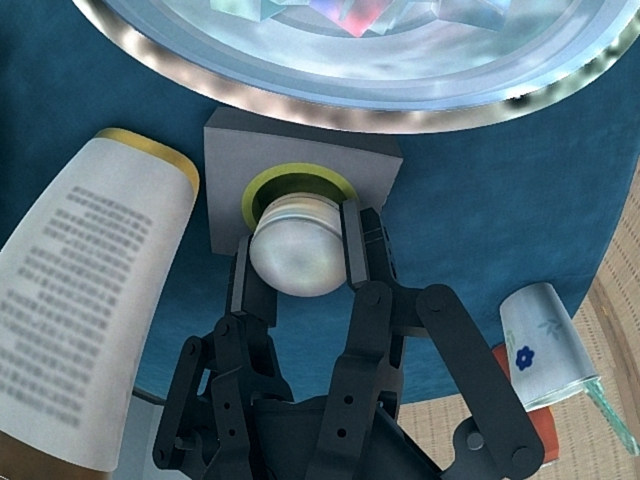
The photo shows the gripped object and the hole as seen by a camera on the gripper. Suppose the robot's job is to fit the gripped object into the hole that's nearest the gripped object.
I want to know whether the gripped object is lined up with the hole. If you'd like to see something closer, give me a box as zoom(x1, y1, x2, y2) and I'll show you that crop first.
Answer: zoom(220, 90, 430, 300)
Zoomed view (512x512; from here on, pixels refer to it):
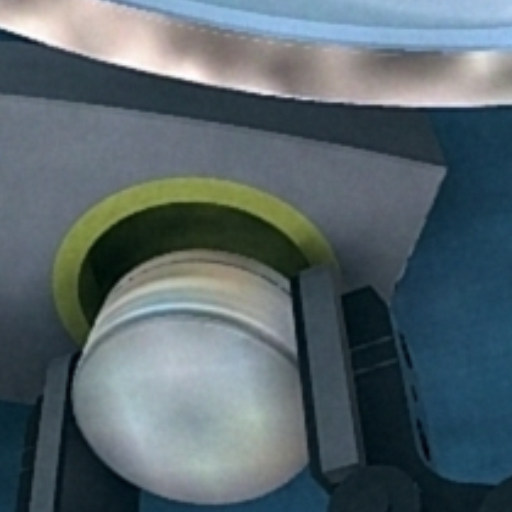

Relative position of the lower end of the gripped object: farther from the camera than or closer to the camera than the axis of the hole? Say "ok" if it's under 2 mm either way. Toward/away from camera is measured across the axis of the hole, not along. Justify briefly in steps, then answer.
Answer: Leading end at [209, 351], hole at [196, 300]
Gap along the axis ≈ 4.6 mm
Pushed straight in, it lands at [211, 332]
Its miss has a component of 31.3 px farther from the camera
Scale that way ≈ 4.1 px/mm
Offset = 31.3 / 4.1 = 7.6 mm
Final answer: farther

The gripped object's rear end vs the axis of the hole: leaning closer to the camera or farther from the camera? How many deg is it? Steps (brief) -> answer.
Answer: Leading end at [209, 351]
10 mm back along its center line: [201, 386]
If it were straight, that would be at [207, 394]
The difference has a component of 6.4 px closer to the camera
At about 3.93 px/mm, that's 6.4 / 3.93 = 1.6 mm
Its rear end leans asin(1.6 / 10) = 9° that way, so its leading end points farther from the camera
Final answer: 9° closer

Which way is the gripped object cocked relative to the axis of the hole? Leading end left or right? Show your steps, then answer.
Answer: Leading end at [209, 351]
10 mm back along its center line: [201, 386]
If it were straight, that would be at [207, 394]
The difference has a component of 6.4 px left
At about 6.01 px/mm, that's 6.4 / 6.01 = 1.1 mm
Its rear end leans asin(1.1 / 10) = 6° that way, so its leading end points right
Final answer: right

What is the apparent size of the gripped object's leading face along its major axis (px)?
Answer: 230

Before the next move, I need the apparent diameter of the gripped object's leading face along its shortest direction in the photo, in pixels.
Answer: 184

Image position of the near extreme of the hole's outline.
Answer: [203, 201]

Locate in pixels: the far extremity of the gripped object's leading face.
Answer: [201, 435]

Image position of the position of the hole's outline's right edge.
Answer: [315, 309]

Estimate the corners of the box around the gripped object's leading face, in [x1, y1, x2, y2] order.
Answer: [98, 249, 325, 436]

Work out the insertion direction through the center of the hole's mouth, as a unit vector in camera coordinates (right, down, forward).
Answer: [0.01, -0.73, 0.68]

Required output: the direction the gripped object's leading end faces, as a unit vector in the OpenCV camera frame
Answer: [0.10, -0.60, 0.79]

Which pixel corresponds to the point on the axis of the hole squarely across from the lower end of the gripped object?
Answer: [194, 318]
